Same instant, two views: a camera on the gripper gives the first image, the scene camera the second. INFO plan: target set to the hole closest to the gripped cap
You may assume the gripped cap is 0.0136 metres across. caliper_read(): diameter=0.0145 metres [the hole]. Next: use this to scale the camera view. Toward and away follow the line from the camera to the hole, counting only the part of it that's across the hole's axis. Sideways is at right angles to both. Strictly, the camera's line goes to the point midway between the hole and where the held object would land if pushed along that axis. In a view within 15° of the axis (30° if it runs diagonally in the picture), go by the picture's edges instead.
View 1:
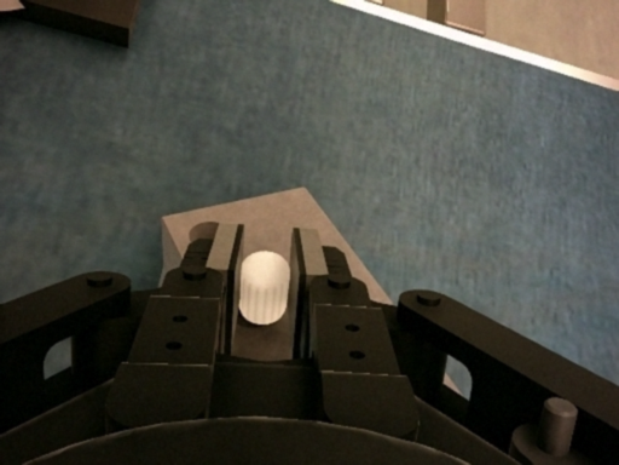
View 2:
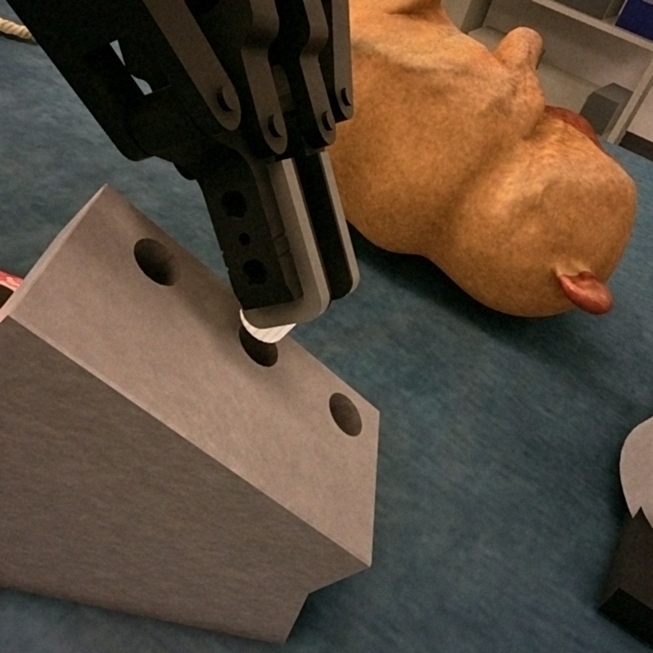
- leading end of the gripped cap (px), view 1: (262, 307)
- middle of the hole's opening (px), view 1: (251, 309)
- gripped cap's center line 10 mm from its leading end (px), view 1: (264, 286)
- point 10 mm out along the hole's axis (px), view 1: (252, 285)
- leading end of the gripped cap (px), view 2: (258, 324)
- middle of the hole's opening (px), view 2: (258, 343)
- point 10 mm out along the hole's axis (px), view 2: (283, 326)
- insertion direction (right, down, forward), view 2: [-0.72, 0.49, 0.49]
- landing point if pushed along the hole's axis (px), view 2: (244, 335)
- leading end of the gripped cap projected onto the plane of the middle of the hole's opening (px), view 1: (261, 320)
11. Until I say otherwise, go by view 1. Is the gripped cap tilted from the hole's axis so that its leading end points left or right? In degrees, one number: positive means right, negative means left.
0
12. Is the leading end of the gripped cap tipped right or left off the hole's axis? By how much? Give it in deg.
0 deg
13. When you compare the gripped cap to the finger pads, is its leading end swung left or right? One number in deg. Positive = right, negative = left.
0
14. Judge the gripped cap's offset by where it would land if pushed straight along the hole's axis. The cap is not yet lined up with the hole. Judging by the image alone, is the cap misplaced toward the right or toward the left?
Toward the right
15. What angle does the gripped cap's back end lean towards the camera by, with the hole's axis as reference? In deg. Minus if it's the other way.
7
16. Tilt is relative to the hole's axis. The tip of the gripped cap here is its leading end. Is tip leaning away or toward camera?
away
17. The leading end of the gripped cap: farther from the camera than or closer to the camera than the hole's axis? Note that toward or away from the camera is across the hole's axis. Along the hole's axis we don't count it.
closer
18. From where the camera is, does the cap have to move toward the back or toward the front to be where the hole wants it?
back
